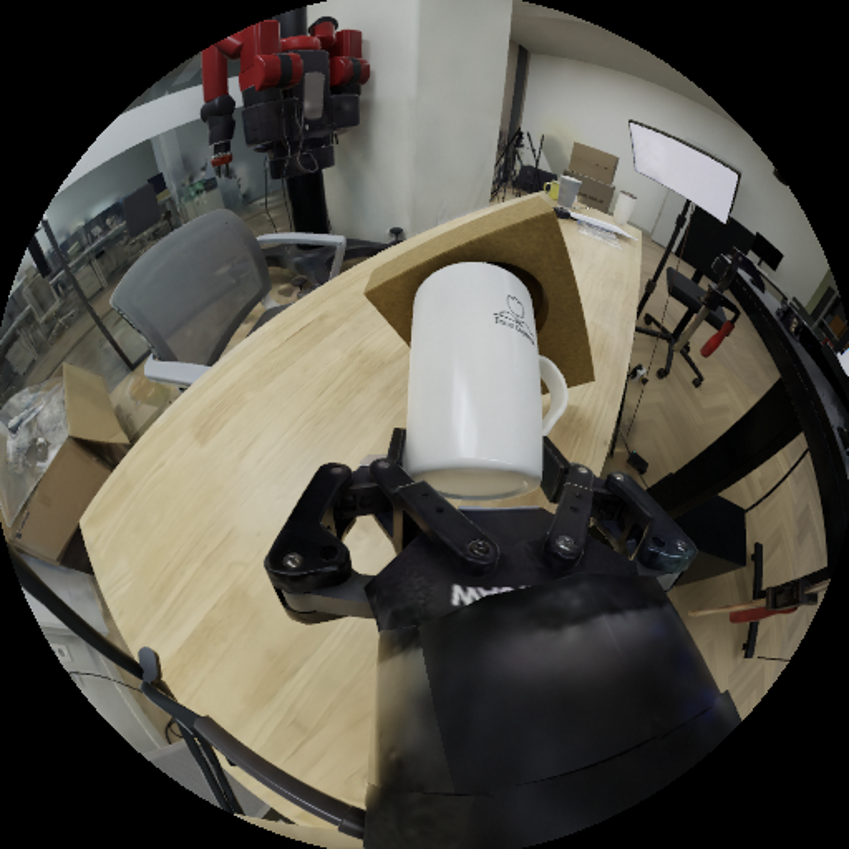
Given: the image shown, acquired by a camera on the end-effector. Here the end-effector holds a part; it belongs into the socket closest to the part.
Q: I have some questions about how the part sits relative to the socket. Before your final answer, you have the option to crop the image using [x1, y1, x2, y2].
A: [290, 160, 680, 550]
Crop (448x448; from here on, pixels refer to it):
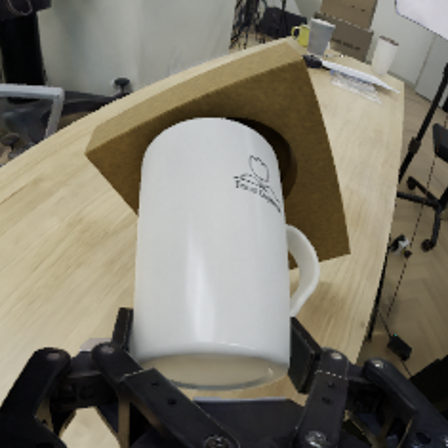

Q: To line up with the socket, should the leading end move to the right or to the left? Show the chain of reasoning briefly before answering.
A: Leading end at [210, 172], socket at [231, 176]
Gap along the axis ≈ 7.3 mm
Pushed straight in, it lands at [209, 166]
Its miss has a component of 20.7 px to the left
Scale that way ≈ 1.53 px/mm
Offset = 20.7 / 1.53 = 13.5 mm
Answer: Right

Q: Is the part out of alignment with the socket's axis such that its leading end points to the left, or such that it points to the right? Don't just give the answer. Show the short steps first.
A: Leading end at [210, 172]
50 mm back along its center line: [212, 233]
If it were straight, that would be at [214, 227]
The difference has a component of 3.8 px to the left
At about 1.88 px/mm, that's 3.8 / 1.88 = 2.0 mm
Its back end leans asin(2.0 / 50) = 2° that way, so its leading end points to the right
Answer: Right

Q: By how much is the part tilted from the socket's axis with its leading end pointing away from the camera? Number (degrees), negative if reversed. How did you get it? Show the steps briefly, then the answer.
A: If it were straight, the part would be seen about 35° from end-on
It's seen about 41° from end-on
Its back end leans 41 - 35 = 6° further from the camera, so its leading end points nearer to the camera
Answer: -6

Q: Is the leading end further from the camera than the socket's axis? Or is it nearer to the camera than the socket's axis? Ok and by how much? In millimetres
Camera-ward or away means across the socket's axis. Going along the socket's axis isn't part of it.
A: Nearer, 9.8 mm

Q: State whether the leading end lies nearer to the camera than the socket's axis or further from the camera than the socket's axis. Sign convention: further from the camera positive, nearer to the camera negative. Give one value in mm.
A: -9.8

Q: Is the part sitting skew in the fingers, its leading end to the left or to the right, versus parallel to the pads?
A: Right
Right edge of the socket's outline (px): [297, 171]
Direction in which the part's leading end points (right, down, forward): [0.08, -0.89, 0.45]
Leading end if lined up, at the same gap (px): [232, 182]
